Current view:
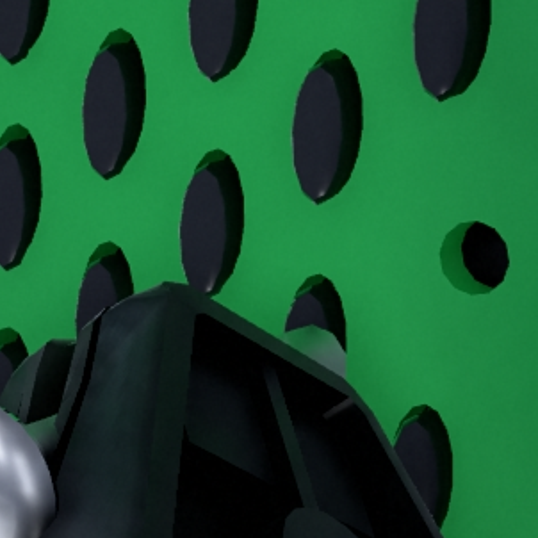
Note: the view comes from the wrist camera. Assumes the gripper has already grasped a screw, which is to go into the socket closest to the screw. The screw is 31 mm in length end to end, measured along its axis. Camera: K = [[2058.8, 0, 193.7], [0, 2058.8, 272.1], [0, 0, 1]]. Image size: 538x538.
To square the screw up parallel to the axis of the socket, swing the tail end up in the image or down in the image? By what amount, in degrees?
Up, 1°
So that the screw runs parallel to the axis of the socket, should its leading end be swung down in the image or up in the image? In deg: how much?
Down, 1°
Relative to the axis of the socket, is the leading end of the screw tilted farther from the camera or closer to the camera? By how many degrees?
Farther, 1°
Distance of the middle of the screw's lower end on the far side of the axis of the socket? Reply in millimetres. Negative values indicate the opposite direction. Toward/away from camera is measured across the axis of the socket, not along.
2
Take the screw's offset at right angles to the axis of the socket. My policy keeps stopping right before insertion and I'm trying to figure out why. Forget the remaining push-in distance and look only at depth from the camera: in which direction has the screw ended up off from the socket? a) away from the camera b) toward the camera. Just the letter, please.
a
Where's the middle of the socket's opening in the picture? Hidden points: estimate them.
(474, 257)
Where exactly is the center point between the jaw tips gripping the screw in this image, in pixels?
(165, 418)
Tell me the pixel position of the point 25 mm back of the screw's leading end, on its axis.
(34, 472)
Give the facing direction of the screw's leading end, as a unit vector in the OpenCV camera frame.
[0.49, -0.14, 0.86]
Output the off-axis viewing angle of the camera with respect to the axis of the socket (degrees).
24°
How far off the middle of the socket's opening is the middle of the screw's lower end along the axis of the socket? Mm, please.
20 mm
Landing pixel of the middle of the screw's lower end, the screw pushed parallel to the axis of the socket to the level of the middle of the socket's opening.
(465, 308)
